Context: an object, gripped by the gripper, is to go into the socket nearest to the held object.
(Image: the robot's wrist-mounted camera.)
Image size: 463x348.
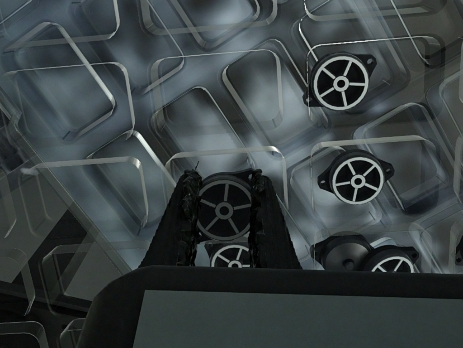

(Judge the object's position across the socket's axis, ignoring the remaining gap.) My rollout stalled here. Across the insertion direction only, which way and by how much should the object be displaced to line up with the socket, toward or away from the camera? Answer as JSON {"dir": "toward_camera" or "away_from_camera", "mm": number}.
{"dir": "away_from_camera", "mm": 7.6}
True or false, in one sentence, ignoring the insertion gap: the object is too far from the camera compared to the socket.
False, it is not too far from the camera.
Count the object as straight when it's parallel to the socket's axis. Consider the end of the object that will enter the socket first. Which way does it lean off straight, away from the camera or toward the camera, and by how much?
Away from the camera, 7.9°
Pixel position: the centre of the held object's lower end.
(224, 204)
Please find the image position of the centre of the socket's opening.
(226, 191)
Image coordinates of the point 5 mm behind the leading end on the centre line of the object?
(224, 209)
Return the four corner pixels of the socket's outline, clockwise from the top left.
(160, 159), (286, 149), (290, 222), (170, 230)
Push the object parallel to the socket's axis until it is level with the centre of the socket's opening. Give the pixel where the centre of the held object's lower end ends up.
(228, 170)
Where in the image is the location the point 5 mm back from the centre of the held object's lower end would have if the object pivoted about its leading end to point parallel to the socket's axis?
(224, 211)
